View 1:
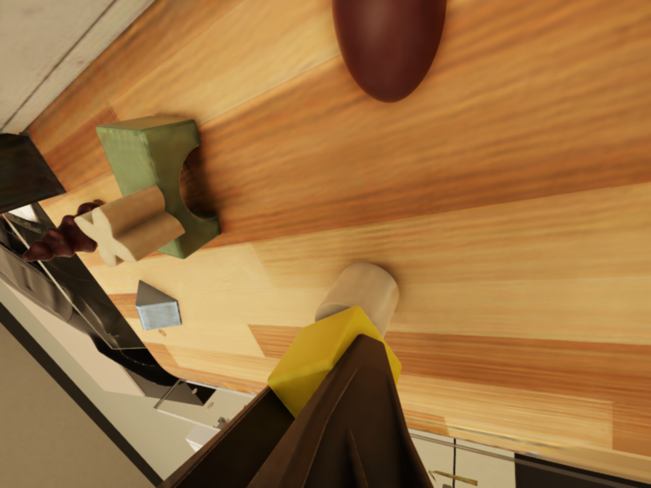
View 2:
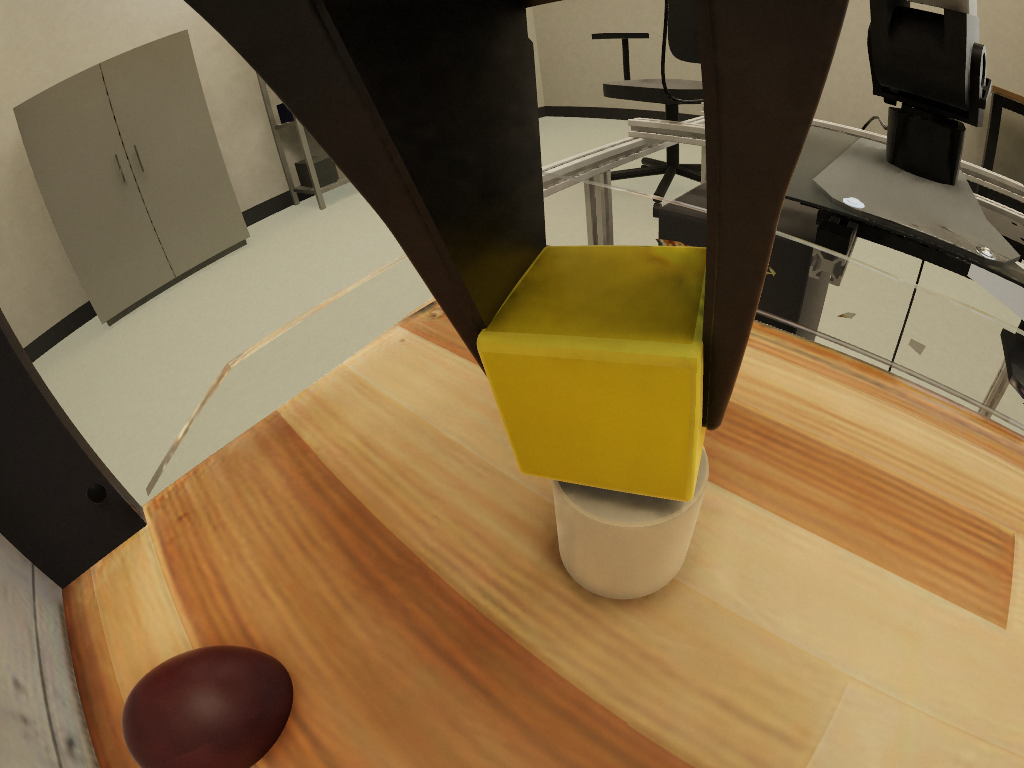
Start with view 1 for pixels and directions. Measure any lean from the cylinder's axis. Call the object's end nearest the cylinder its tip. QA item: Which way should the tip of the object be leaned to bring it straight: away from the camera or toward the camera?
The tip should be leaned 6.1° toward the camera.
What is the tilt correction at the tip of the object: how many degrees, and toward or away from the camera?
6.1° toward the camera
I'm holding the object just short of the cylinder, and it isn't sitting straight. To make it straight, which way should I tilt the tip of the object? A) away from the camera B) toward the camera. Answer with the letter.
B
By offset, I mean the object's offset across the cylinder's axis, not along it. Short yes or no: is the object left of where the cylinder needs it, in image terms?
No
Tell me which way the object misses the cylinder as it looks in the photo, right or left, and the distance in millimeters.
Right, 4.0 millimeters
